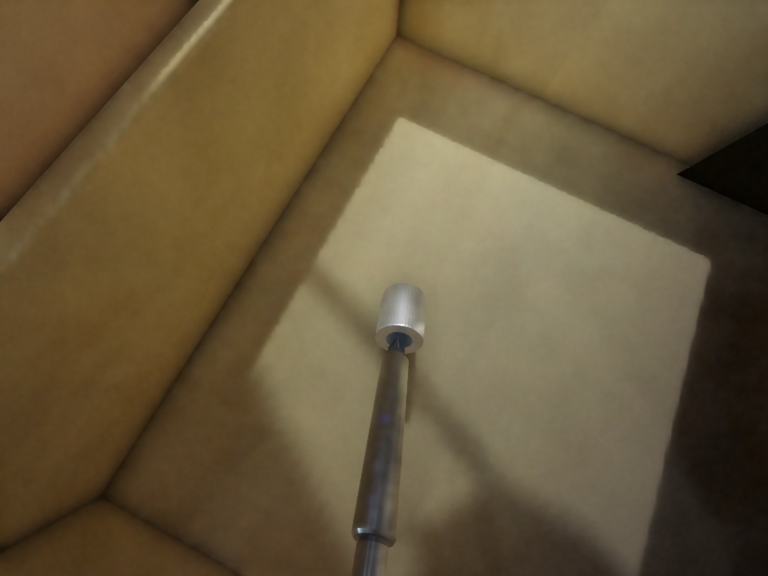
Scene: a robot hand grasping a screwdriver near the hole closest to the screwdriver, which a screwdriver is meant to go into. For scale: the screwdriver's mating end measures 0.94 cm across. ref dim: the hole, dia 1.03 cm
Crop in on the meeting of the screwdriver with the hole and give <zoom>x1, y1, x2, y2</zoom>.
<zoom>320, 300, 460, 440</zoom>
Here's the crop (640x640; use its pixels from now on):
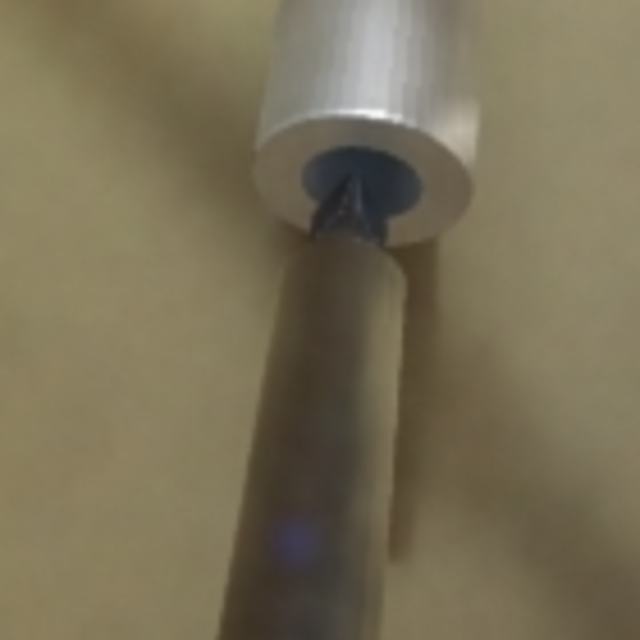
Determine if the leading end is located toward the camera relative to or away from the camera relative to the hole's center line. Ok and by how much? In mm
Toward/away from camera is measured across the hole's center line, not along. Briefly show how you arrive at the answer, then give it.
Leading end at [355, 174], hole at [361, 184]
Gap along the axis ≈ 0.2 mm
Pushed straight in, it lands at [355, 172]
Its miss has a component of 11.1 px toward the camera
Scale that way ≈ 7.07 px/mm
Offset = 11.1 / 7.07 = 1.6 mm
=> toward, 1.6 mm
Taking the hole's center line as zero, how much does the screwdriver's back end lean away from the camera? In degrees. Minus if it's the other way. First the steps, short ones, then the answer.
If it were straight, the screwdriver would be seen about 54° from end-on
It's seen about 44° from end-on
Its back end leans 54 - 44 = 10° toward the camera, so its leading end points away from the camera
=> -10
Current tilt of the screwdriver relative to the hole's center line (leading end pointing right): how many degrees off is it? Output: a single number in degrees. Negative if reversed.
0
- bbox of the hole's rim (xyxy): [301, 146, 422, 219]
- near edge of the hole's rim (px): [366, 147]
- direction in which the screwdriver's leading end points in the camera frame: [0.13, -0.55, 0.83]
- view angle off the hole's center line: 55 deg
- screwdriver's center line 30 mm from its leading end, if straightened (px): [308, 546]
